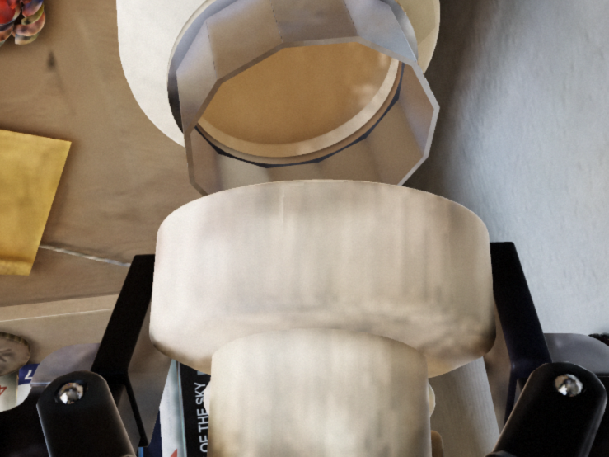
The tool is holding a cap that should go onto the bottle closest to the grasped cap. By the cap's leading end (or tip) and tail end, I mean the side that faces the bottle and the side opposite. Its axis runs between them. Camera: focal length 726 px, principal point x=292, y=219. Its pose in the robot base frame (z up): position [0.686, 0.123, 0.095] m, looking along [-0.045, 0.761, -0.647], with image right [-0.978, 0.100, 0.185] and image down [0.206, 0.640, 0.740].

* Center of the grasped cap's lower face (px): x=321, y=242
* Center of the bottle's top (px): x=312, y=145
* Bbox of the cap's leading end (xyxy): [158, 177, 488, 284]
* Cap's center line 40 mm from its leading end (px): x=321, y=433
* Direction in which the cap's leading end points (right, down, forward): [0.01, -0.94, 0.35]
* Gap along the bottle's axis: 30.3 mm
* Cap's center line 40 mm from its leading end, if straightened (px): x=367, y=409
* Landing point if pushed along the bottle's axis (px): x=295, y=147

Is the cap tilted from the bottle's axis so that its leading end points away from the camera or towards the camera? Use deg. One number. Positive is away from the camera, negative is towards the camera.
-19

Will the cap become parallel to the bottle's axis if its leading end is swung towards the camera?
No

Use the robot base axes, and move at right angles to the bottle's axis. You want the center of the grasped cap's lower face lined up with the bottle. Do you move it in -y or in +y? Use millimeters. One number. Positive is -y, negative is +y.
-0.4

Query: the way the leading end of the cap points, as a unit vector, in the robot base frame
[-0.22, -0.33, -0.92]

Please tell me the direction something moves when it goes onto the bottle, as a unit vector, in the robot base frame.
[0.00, 0.00, -1.00]

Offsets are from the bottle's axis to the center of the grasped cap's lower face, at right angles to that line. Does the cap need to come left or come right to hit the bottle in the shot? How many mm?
Right, 4.2 mm

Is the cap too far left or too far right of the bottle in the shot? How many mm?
Left, 4.2 mm

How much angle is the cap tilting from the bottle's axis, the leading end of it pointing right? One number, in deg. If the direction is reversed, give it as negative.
15

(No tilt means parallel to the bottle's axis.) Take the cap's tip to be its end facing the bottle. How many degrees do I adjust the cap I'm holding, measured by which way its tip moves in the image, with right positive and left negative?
-15°

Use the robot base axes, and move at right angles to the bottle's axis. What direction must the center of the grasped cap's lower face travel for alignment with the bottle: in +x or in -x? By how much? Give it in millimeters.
-x, 4.3 mm

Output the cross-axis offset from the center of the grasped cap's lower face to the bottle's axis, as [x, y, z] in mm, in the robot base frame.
[-4.3, 0.4, 0.0]

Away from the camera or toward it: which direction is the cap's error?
Toward the camera.

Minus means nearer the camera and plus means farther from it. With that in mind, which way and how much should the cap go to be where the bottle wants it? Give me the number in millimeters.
+0.9 mm
